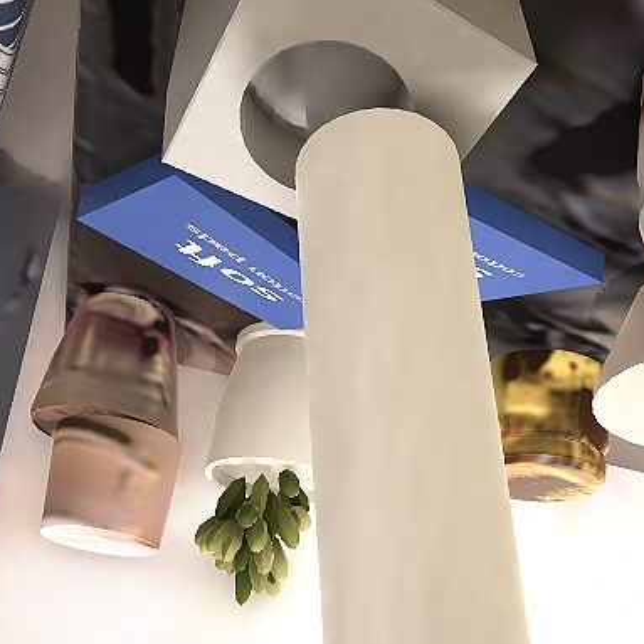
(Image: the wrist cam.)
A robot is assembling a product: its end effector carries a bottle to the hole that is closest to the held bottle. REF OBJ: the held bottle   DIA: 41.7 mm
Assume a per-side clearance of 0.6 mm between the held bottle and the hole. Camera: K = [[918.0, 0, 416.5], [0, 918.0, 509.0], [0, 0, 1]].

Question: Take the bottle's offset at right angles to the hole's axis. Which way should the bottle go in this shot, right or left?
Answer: It should go left.

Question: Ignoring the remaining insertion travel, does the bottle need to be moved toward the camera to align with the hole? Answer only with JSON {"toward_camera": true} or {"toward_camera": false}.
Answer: {"toward_camera": true}

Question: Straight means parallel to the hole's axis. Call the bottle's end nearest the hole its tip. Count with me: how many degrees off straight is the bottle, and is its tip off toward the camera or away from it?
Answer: 9 degrees, toward the camera.
